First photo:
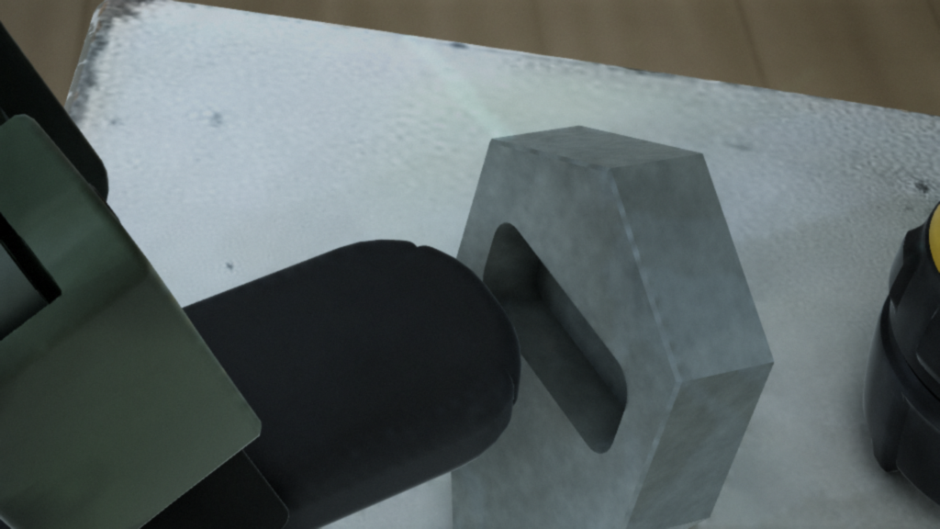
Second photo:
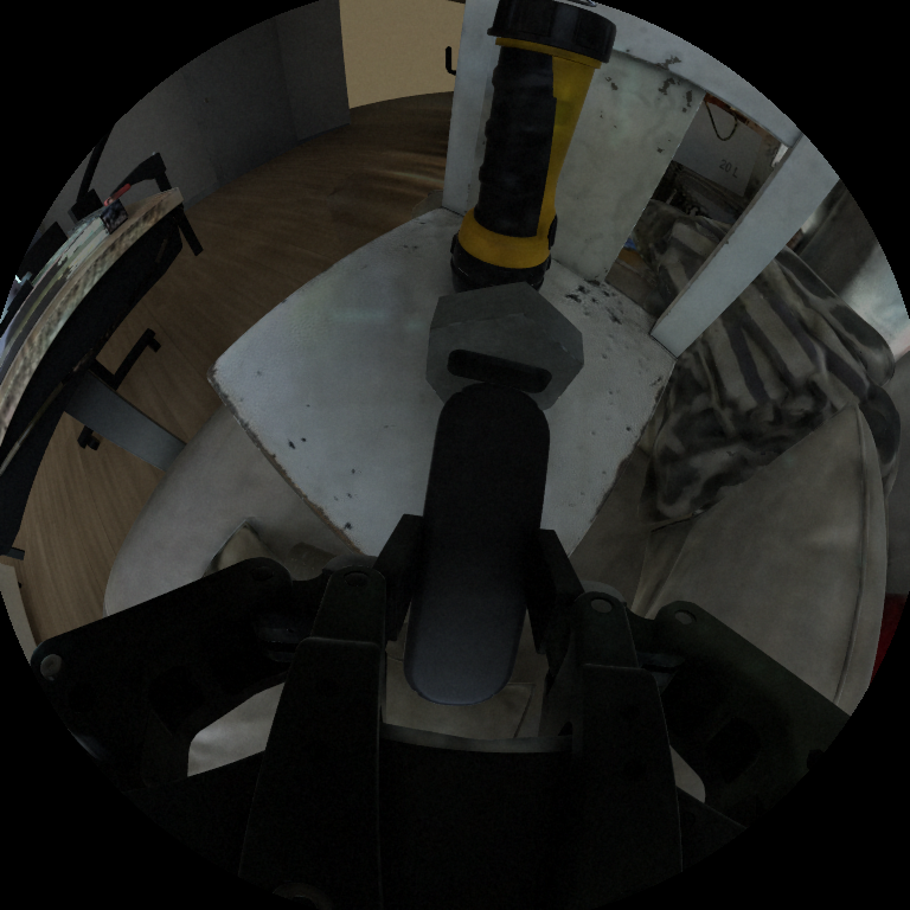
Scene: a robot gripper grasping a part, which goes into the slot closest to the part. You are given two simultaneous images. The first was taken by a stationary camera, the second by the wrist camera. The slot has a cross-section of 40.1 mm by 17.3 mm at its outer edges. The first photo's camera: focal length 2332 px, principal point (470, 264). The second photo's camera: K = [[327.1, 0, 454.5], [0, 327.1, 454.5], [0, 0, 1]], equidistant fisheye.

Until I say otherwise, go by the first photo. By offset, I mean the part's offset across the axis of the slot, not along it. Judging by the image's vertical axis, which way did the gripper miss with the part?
Up

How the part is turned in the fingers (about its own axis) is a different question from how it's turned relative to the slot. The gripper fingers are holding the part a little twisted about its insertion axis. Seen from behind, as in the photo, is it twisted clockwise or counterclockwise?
Clockwise

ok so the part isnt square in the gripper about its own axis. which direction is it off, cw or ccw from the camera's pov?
cw

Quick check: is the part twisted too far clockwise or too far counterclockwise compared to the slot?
clockwise

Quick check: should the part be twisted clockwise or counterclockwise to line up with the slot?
counterclockwise

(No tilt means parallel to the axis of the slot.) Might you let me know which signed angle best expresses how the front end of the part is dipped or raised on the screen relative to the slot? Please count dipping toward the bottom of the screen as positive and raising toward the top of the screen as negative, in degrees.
-10°

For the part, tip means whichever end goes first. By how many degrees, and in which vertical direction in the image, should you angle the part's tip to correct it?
10° down

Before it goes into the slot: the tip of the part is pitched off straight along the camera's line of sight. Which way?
Toward the lens

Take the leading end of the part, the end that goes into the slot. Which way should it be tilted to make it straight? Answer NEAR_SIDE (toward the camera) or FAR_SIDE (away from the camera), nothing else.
FAR_SIDE

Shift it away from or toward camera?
Away
